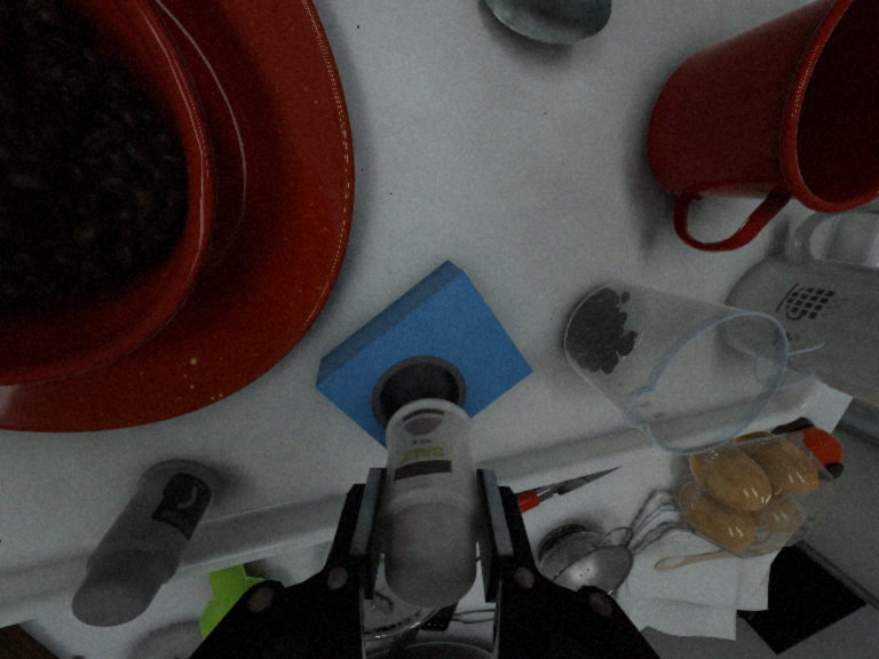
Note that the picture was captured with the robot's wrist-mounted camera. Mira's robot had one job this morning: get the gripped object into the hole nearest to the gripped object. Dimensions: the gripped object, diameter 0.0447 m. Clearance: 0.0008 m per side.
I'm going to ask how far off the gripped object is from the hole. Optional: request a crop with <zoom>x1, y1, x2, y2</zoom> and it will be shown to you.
<zoom>250, 270, 610, 630</zoom>
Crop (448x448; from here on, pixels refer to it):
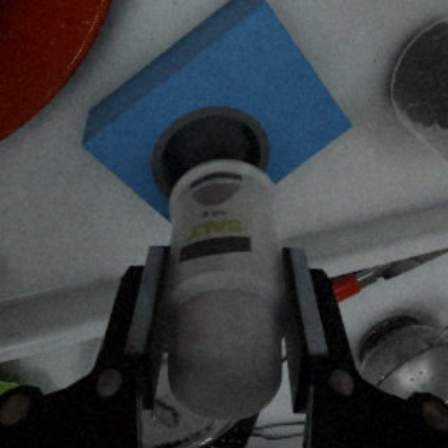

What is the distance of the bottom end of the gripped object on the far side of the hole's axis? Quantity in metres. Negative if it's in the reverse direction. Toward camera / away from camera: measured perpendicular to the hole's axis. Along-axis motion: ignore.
0.0041

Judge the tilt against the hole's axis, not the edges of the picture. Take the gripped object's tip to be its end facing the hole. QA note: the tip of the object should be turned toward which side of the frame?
Left

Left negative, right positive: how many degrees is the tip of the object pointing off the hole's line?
11°

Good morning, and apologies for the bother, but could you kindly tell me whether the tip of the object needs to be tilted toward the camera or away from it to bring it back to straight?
Toward

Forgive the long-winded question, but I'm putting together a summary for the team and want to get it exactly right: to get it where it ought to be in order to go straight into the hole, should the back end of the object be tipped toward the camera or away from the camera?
Away
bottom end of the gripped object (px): (224, 205)
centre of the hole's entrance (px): (212, 160)
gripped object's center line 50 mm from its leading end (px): (225, 316)
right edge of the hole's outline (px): (259, 144)
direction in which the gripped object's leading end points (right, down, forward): [-0.03, -0.36, 0.93]
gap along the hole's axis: 0.0266 m
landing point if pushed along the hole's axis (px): (213, 168)
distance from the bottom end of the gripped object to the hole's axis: 0.0042 m
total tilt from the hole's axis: 12 degrees
